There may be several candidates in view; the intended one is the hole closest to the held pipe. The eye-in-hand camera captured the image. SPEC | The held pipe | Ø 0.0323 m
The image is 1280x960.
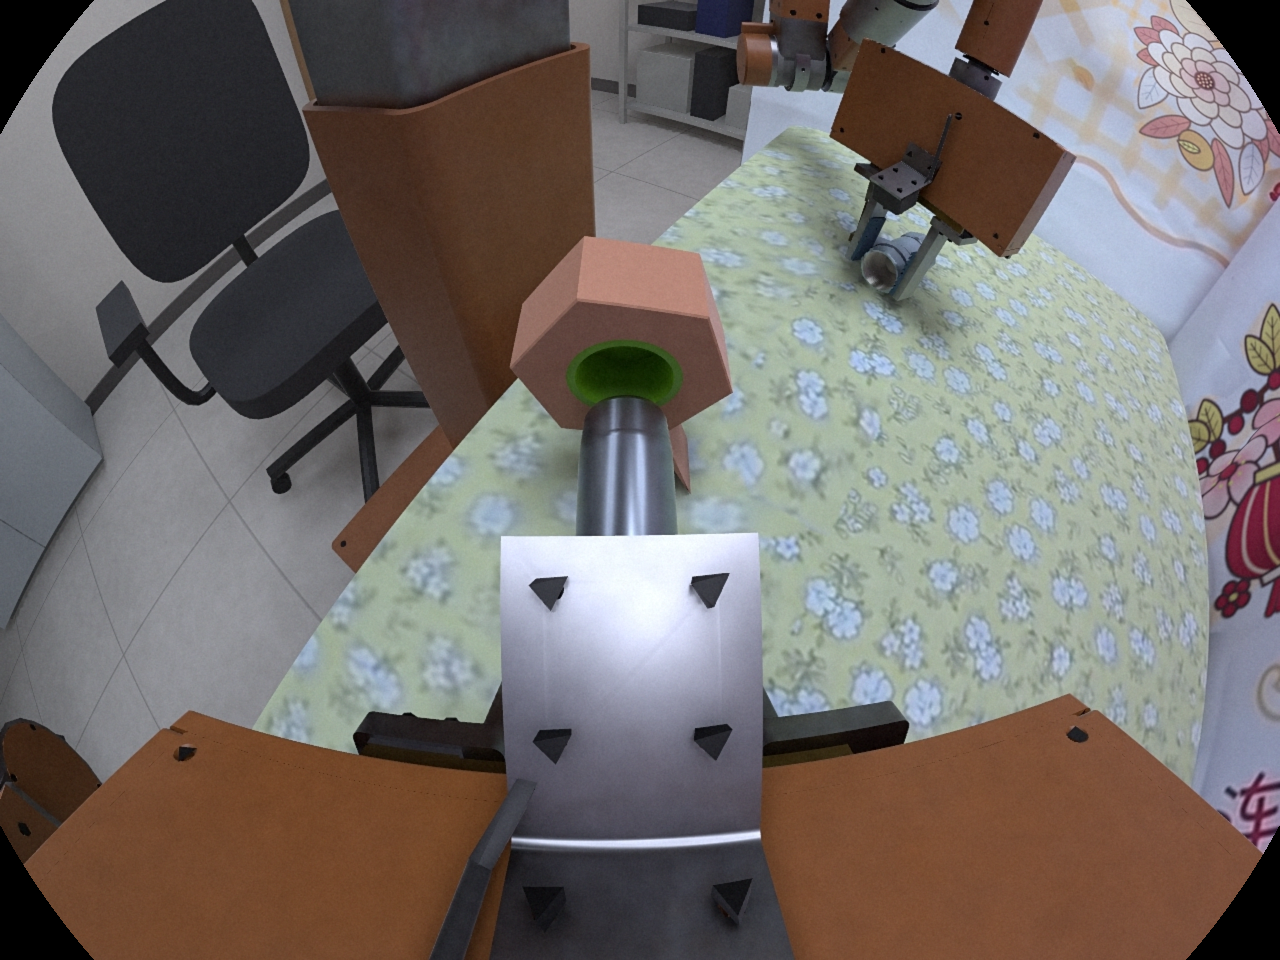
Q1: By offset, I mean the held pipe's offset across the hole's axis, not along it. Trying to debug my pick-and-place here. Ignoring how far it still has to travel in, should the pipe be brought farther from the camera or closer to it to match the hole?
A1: Closer
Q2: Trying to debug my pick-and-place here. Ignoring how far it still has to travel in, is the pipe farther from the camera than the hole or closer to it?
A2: Farther
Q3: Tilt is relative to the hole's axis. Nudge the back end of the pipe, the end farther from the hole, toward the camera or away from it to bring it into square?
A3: Away from it
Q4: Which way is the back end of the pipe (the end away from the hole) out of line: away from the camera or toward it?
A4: Toward it
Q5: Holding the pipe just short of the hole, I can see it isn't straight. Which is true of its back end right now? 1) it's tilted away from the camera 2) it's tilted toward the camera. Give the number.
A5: 2
